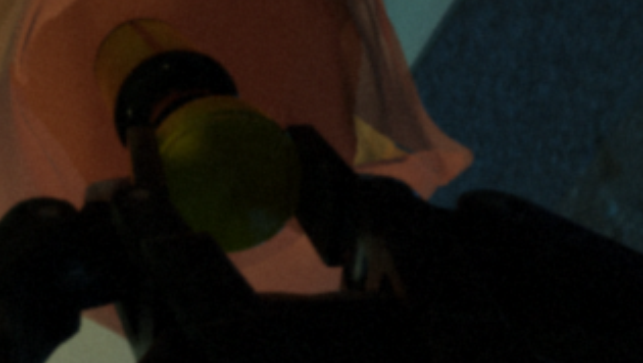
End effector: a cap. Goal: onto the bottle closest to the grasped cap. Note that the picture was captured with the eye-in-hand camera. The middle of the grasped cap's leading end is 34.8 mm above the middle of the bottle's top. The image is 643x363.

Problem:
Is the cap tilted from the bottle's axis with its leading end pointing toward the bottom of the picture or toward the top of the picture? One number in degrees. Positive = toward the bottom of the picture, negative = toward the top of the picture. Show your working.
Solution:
Leading end at x=216, y=162
10 mm back along its center line: x=224, y=178
If it were straight, that would be at x=227, y=176
The difference has a component of 1.4 px toward the bottom of the picture
At about 3.43 px/mm, that's 1.4 / 3.43 = 0.4 mm
Its back end leans asin(0.4 / 10) = 2° that way, so its leading end points toward the top of the picture
Final answer: -2
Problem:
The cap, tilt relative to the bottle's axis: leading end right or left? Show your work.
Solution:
Leading end at x=216, y=162
10 mm back along its center line: x=224, y=178
If it were straight, that would be at x=227, y=176
The difference has a component of 3.2 px left
At about 3.63 px/mm, that's 3.2 / 3.63 = 0.9 mm
Its back end leans asin(0.9 / 10) = 5° that way, so its leading end points right
Final answer: right
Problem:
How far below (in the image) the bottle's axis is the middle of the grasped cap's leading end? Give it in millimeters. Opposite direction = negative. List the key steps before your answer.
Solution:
Leading end at x=216, y=162, bottle at x=196, y=138
Gap along the axis ≈ 34.8 mm
Pushed straight on, it lands at x=186, y=122
Its miss has a component of 16.7 px toward the top of the picture
Scale that way ≈ 2.76 px/mm
Offset = 16.7 / 2.76 = 6.1 mm
Final answer: -6.1
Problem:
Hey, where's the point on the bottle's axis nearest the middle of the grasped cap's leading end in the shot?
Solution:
x=228, y=181
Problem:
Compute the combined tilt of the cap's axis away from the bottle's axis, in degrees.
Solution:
6
